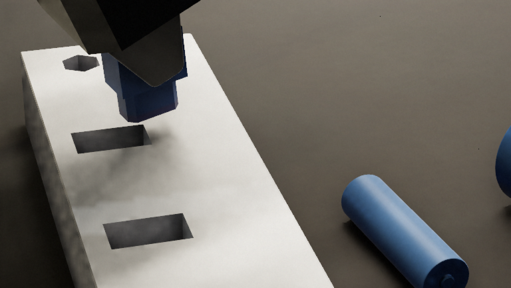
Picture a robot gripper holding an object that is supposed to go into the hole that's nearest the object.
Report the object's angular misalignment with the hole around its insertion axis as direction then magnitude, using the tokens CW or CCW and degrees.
CCW 15

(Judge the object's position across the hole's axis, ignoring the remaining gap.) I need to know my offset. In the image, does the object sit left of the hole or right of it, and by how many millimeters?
Right of it, 12 mm

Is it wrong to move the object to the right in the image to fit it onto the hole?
Yes

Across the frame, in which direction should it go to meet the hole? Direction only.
left

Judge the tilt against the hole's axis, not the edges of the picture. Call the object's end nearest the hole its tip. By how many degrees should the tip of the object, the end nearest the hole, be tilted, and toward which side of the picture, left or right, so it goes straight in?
5° to the left

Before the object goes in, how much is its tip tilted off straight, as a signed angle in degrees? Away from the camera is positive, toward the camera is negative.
+4°

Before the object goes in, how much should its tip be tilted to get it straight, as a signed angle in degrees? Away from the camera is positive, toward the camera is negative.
-4°

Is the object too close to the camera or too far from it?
Too far
